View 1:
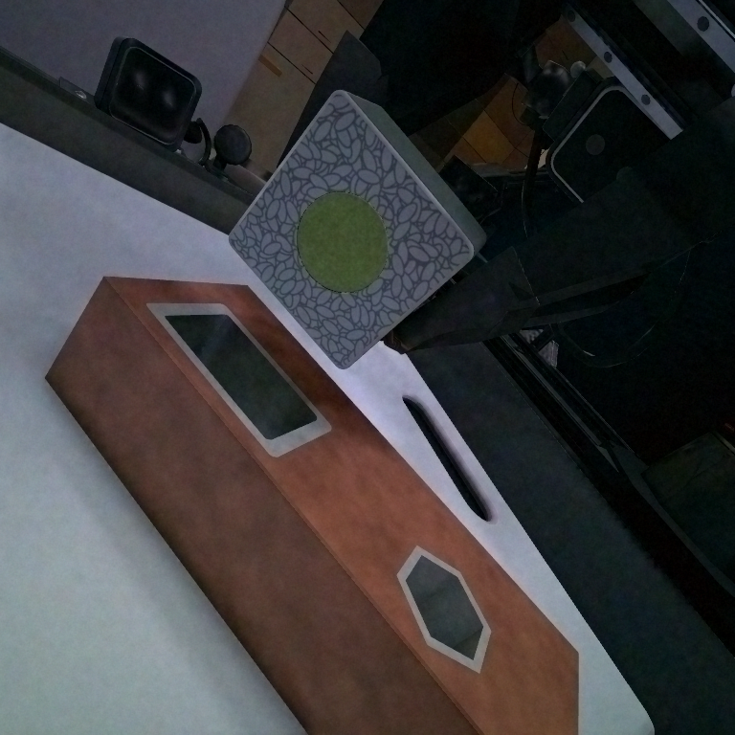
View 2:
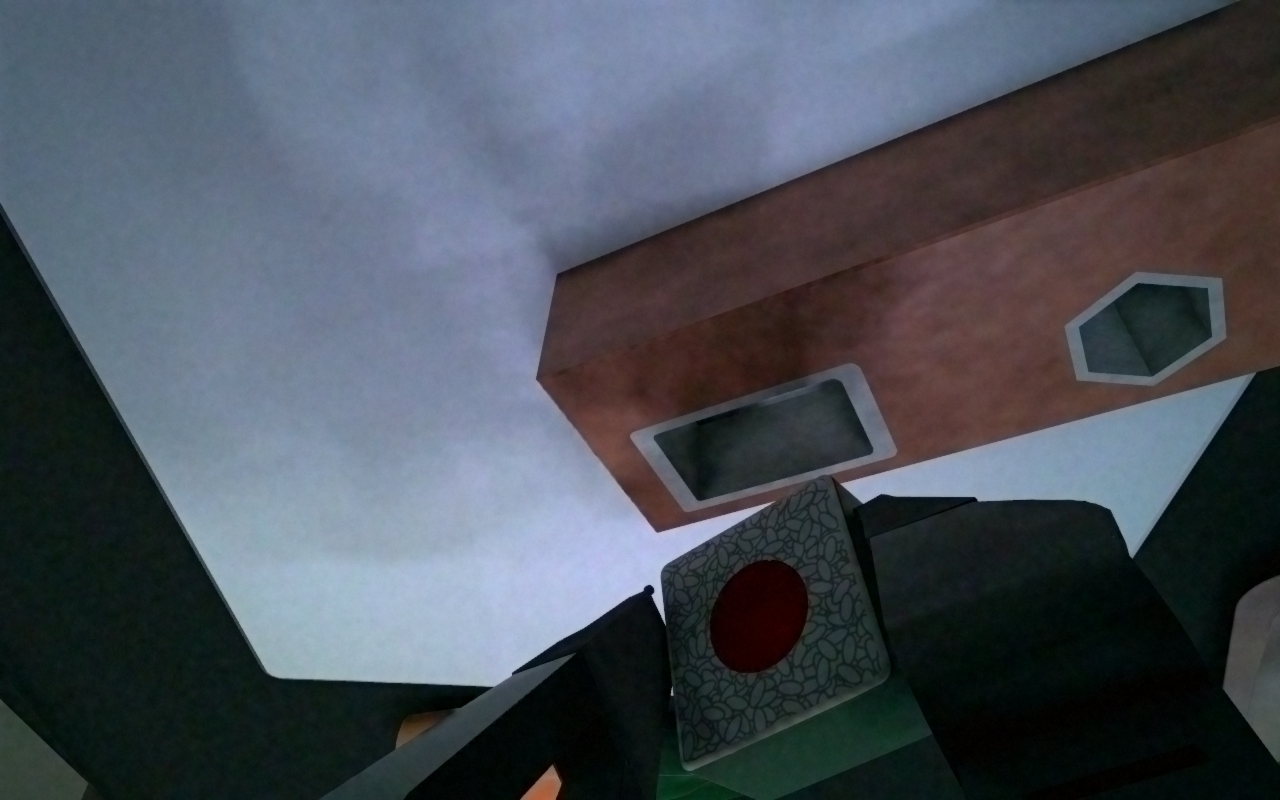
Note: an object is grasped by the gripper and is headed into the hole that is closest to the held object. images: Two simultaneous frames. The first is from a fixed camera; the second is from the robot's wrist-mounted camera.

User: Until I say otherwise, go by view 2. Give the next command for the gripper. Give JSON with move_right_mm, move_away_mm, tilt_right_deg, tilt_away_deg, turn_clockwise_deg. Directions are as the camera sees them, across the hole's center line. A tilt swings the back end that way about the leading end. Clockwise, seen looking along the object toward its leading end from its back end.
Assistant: {"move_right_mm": -0.1, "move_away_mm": 0.0, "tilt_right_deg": -9, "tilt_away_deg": -2, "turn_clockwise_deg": 13}

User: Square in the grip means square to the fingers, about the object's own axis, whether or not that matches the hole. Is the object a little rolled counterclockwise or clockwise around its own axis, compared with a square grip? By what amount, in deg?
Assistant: 11 deg counterclockwise
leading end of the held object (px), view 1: (303, 297)
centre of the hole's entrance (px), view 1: (245, 370)
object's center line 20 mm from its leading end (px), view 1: (364, 236)
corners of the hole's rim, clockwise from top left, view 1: (162, 315), (227, 314), (319, 419), (267, 441)
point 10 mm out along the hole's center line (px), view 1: (268, 341)
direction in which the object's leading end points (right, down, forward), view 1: [-0.68, 0.56, 0.46]
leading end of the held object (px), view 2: (770, 542)
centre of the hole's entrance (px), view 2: (763, 444)
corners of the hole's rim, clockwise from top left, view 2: (650, 435), (839, 376), (875, 453), (698, 502)
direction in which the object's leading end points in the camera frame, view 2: [-0.12, -0.70, 0.70]
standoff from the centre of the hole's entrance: 24 mm
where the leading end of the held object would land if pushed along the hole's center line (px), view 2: (763, 444)
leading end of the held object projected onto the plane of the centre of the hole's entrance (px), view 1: (245, 370)

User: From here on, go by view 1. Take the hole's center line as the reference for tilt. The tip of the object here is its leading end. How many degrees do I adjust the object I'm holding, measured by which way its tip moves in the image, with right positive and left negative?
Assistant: 5°

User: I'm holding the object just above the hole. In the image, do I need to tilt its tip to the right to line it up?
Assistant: Yes
